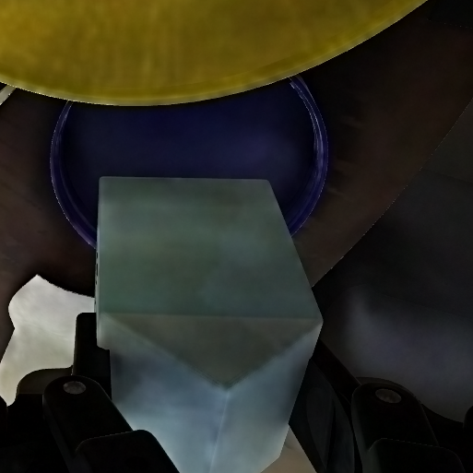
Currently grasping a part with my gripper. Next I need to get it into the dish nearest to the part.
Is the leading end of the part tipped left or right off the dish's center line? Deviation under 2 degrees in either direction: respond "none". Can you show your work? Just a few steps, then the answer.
Leading end at (174, 245)
50 mm back along its center line: (190, 377)
If it were straight, that would be at (170, 370)
The difference has a component of 20.6 px right
At about 4.23 px/mm, that's 20.6 / 4.23 = 4.9 mm
Its tail end leans asin(4.9 / 50) = 6° that way, so its leading end points left
Final answer: Left
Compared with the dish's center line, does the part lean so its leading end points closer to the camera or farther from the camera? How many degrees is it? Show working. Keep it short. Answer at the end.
Leading end at (174, 245)
50 mm back along its center line: (190, 377)
If it were straight, that would be at (170, 370)
The difference has a component of 6.4 px farther from the camera
At about 2.9 px/mm, that's 6.4 / 2.9 = 2.2 mm
Its tail end leans asin(2.2 / 50) = 3° that way, so its leading end points closer to the camera
Final answer: 3 degrees closer
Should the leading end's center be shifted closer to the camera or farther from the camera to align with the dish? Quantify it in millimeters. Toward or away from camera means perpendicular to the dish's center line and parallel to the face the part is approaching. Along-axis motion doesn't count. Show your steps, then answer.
Leading end at (174, 245), dish at (183, 172)
Gap along the axis ≈ 29.0 mm
Pushed straight in, it lands at (176, 194)
Its miss has a component of 22.8 px farther from the camera
Scale that way ≈ 2.53 px/mm
Offset = 22.8 / 2.53 = 9.0 mm
Final answer: 9.0 mm closer
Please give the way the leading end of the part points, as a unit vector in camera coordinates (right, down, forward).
[0.04, -0.58, 0.81]
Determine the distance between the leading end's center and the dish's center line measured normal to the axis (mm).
9.3
